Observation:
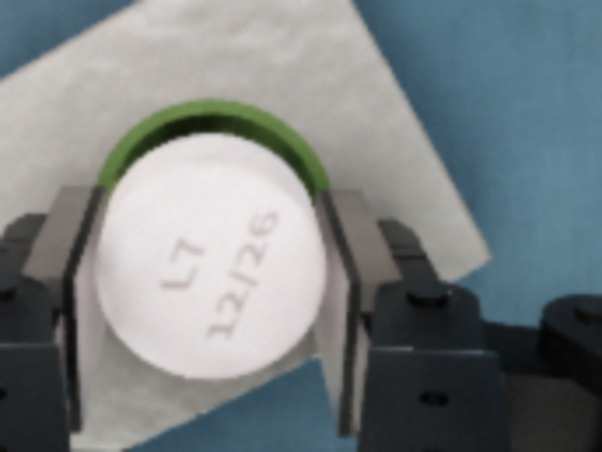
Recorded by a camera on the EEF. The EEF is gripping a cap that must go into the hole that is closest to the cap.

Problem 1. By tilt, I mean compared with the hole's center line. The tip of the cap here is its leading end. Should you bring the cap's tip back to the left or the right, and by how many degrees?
The right, 4.0°
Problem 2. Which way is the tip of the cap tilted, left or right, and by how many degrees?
Left, 4.0 degrees
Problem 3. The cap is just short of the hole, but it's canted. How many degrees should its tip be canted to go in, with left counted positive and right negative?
-4.0°
